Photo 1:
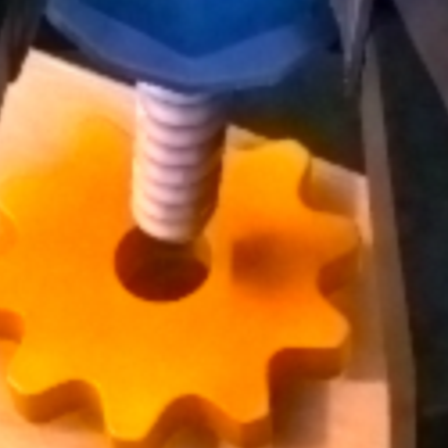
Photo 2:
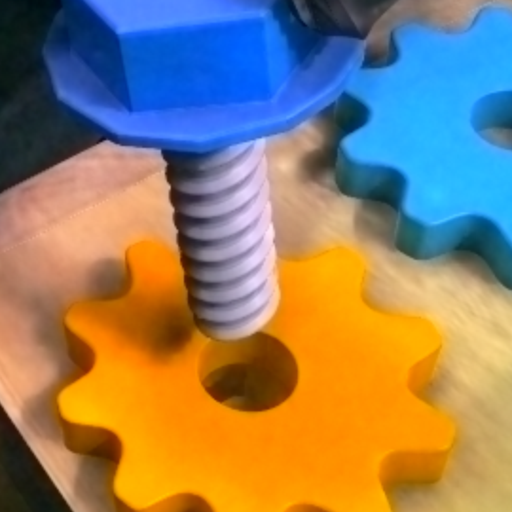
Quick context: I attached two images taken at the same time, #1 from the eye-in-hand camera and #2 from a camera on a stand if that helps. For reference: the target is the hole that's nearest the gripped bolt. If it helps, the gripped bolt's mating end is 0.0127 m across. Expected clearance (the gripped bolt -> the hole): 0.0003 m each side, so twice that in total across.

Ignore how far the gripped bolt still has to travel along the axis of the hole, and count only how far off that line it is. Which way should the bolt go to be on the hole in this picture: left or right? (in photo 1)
left
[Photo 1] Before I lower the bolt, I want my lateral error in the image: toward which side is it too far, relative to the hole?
The right.
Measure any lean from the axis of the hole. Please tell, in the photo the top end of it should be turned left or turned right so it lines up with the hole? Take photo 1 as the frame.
left
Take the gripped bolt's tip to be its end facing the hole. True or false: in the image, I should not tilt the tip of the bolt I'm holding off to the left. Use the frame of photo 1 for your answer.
True
